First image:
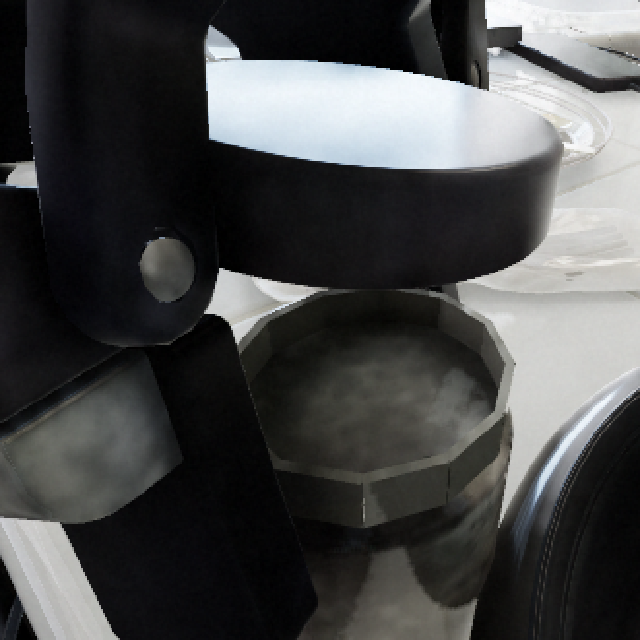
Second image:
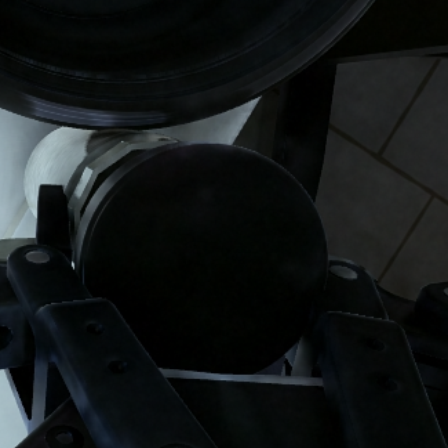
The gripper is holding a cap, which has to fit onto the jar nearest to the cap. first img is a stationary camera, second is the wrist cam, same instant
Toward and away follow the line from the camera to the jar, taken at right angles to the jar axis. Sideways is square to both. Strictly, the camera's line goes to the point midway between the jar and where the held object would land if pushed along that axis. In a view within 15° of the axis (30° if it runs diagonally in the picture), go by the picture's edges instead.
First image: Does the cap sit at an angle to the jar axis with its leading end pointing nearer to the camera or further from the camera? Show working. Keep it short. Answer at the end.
If it were straight, the cap would be seen about 63° from end-on
It's seen about 68° from end-on
Its back end leans 68 - 63 = 5° further from the camera, so its leading end points nearer to the camera
Answer: Nearer
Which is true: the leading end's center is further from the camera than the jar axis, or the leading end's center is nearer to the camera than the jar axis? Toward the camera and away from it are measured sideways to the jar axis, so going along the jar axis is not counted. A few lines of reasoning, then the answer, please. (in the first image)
The first image: leading end at [363, 196], jar at [375, 364]
The second image: leading end at [188, 256], jar at [155, 223]
Let g be the gap along the axis, d the offset away from the first image's camera, and s the offset to the right in the first image
s ≈ -1.2 mm
In the first image it looks 19.6 mm out along the axis: 0.74 g + 0.67 d + 0.01 s = 19.6
In the second image it looks 8.6 mm out along the axis: 0.36 g - 0.53 d - 0.77 s = 8.6
Solving: g = 24.5 mm, d = 2.2 mm
Answer: Further
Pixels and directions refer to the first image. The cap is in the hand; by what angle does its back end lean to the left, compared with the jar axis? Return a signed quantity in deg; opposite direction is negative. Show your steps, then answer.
Leading end at [363, 196]
10 mm back along its center line: [367, 112]
If it were straight, that would be at [361, 114]
The difference has a component of 5.4 px to the right
At about 9.46 px/mm, that's 5.4 / 9.46 = 0.6 mm
Its back end leans asin(0.6 / 10) = 3° that way, so its leading end points to the left
Answer: -3
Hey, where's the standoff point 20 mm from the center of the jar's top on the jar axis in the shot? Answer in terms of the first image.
[374, 237]
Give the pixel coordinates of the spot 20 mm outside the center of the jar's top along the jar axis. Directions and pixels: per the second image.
[187, 242]
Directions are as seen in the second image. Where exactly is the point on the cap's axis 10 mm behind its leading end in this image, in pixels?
[203, 269]
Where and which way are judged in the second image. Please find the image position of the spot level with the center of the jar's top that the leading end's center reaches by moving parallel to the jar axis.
[150, 231]
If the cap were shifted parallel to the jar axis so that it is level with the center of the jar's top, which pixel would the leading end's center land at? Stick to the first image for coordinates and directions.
[366, 355]
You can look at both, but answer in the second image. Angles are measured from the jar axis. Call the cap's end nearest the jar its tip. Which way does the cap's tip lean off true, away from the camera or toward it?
Away
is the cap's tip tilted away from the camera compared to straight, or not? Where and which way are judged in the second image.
yes
